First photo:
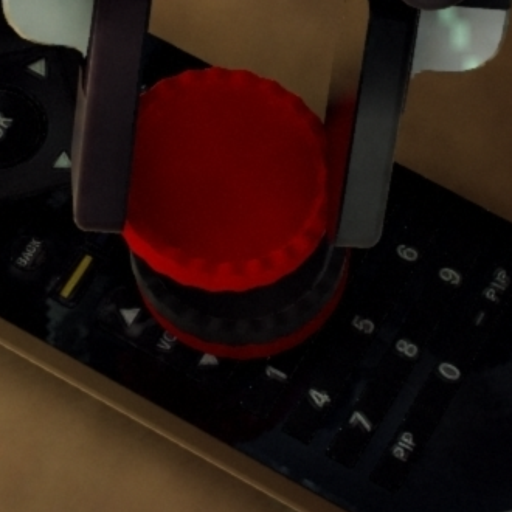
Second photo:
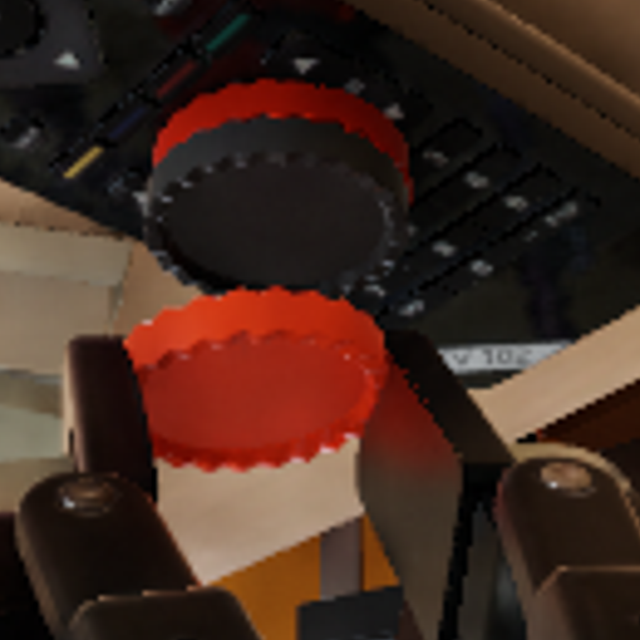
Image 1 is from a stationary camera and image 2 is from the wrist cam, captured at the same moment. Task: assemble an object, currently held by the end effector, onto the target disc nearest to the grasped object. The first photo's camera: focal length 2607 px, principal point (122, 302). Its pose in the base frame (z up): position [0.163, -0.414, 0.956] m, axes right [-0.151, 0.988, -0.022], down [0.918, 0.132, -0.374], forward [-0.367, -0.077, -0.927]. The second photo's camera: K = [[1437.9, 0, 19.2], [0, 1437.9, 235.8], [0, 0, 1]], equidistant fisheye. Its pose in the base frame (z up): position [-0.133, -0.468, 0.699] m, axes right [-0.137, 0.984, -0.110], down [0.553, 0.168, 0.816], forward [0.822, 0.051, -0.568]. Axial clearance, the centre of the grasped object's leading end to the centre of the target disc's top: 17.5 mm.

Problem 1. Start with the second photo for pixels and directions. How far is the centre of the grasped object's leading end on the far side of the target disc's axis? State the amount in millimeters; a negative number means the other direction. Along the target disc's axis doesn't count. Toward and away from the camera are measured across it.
1
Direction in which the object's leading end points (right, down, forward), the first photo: [-0.10, 0.38, 0.92]
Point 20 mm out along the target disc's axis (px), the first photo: (241, 174)
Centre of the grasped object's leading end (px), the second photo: (246, 362)
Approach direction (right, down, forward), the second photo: [0.11, -0.82, 0.57]
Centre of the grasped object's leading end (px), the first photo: (219, 188)

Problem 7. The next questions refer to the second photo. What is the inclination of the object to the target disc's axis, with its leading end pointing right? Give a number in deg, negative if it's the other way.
-7

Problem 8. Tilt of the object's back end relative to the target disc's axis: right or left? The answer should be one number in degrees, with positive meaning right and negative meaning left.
7
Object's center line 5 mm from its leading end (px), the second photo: (250, 400)
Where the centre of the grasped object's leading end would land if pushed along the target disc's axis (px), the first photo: (217, 236)
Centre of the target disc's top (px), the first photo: (238, 230)
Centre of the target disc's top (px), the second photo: (275, 238)
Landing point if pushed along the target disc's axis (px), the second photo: (249, 240)

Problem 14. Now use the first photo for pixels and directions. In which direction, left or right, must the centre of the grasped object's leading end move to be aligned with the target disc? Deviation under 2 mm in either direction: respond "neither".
Right

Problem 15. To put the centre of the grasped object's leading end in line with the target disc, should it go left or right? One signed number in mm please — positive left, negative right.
-3
